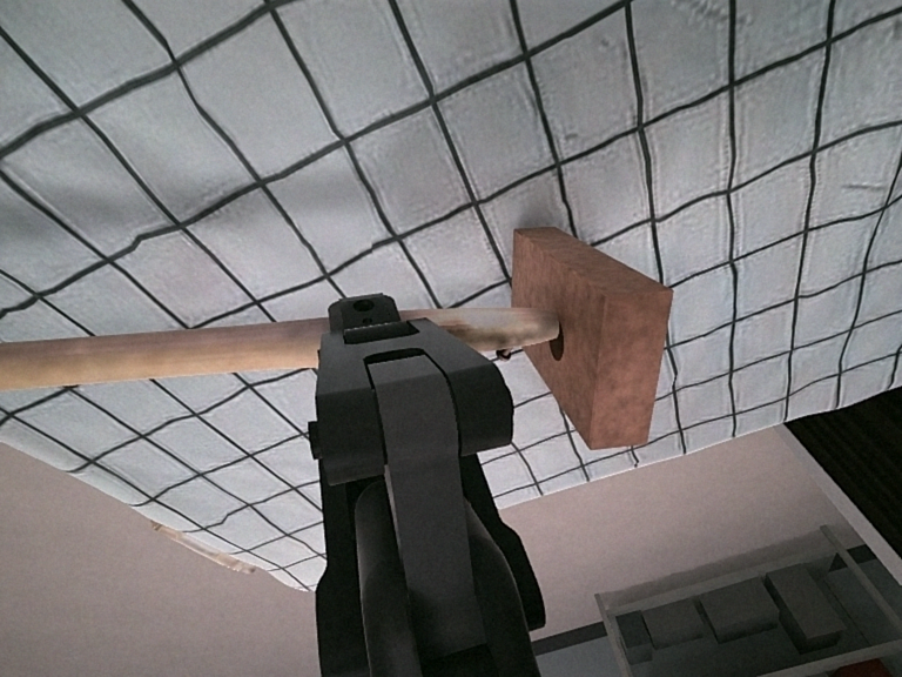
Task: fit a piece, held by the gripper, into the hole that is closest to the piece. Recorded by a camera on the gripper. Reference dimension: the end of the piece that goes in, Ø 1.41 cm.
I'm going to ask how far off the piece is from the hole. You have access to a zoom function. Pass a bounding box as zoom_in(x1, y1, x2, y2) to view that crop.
zoom_in(450, 220, 630, 400)
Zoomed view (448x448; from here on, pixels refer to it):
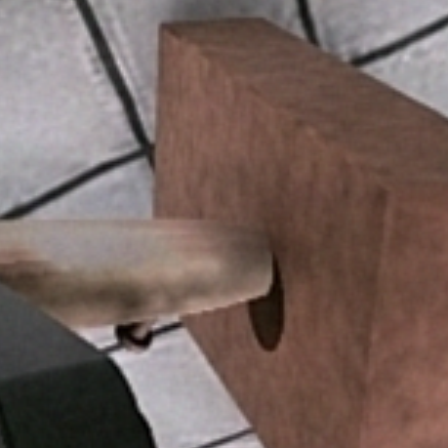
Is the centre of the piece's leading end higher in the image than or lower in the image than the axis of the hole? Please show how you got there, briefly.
Leading end at [261, 260], hole at [264, 297]
Gap along the axis ≈ 1.7 mm
Pushed straight in, it lands at [272, 259]
Its miss has a component of 36.9 px up in the image
Scale that way ≈ 6.68 px/mm
Offset = 36.9 / 6.68 = 5.5 mm
Answer: Higher
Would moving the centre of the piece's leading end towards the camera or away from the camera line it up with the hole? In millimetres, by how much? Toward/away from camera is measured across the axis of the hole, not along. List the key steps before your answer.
Leading end at [261, 260], hole at [264, 297]
Gap along the axis ≈ 1.7 mm
Pushed straight in, it lands at [272, 259]
Its miss has a component of 10.9 px towards the camera
Scale that way ≈ 2.29 px/mm
Offset = 10.9 / 2.29 = 4.8 mm
Answer: 4.8 mm away
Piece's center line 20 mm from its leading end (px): [128, 270]
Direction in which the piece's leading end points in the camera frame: [0.99, -0.08, 0.11]
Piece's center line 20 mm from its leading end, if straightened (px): [128, 270]
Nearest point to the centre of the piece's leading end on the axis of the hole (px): [253, 298]
